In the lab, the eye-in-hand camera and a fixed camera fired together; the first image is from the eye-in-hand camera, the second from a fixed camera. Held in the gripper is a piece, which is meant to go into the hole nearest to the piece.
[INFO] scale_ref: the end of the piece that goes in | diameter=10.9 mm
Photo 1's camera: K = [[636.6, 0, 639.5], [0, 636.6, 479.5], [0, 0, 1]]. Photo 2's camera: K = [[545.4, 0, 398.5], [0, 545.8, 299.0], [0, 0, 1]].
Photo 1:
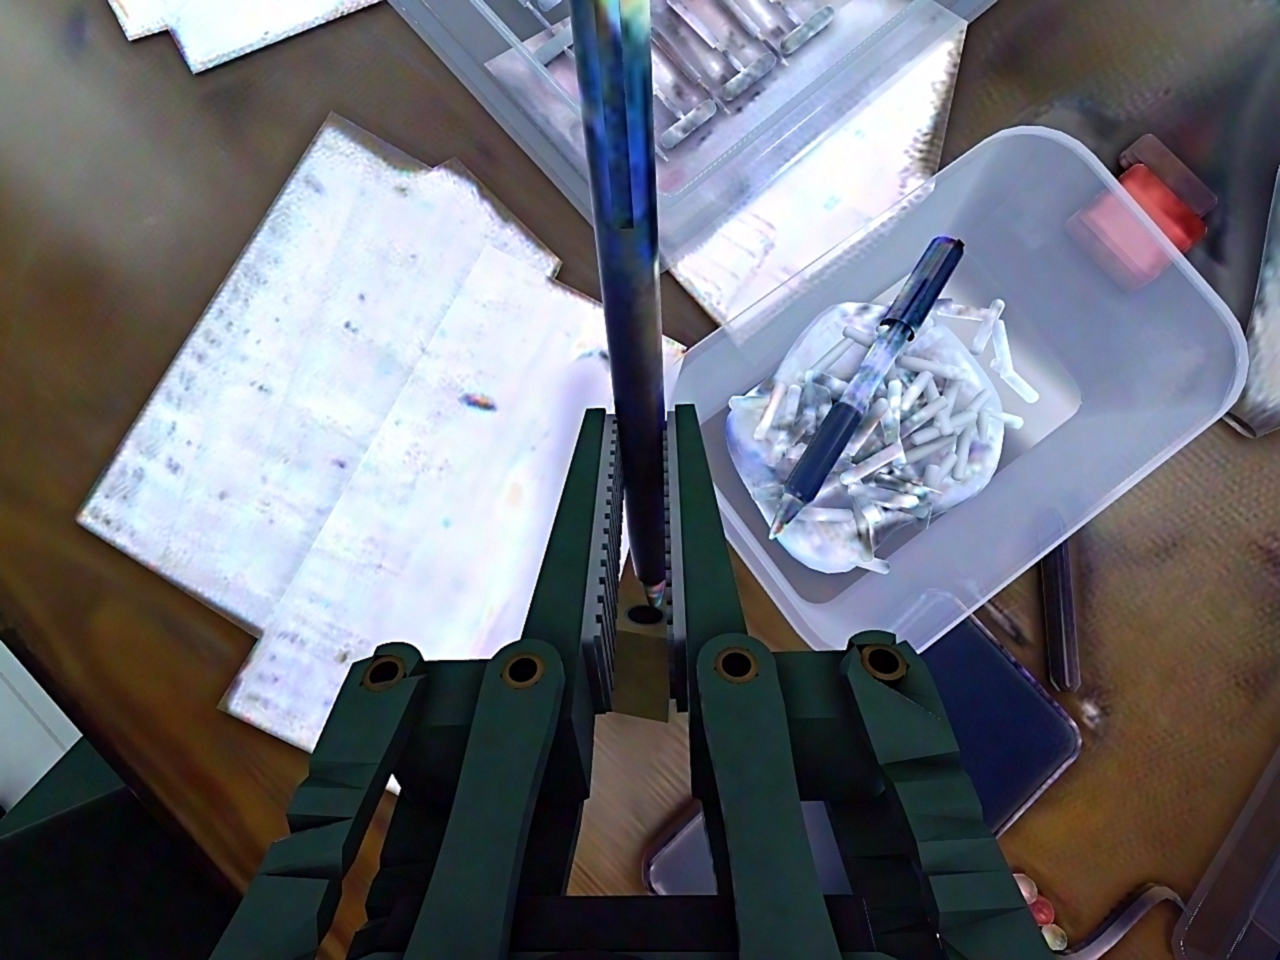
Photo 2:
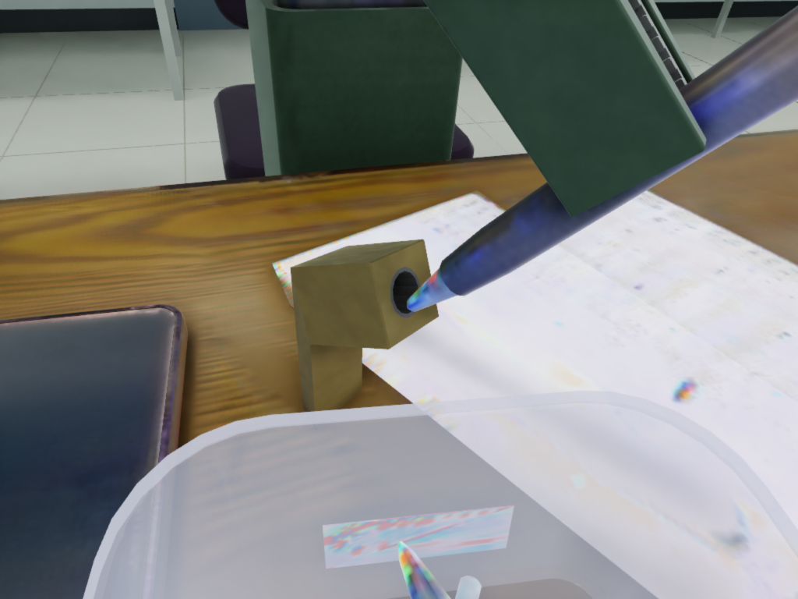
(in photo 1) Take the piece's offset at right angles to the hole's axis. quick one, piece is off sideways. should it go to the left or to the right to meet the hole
to the left
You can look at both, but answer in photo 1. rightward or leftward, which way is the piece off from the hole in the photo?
rightward
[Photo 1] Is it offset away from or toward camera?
Away
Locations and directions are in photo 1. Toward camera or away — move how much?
3 mm toward the camera.
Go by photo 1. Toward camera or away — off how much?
3 mm away from the camera.
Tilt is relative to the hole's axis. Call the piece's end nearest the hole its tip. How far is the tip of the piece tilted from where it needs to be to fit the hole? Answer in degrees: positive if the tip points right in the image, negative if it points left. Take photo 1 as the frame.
+5°
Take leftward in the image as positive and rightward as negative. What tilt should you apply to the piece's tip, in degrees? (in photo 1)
5°
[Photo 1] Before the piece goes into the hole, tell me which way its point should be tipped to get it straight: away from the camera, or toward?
Toward
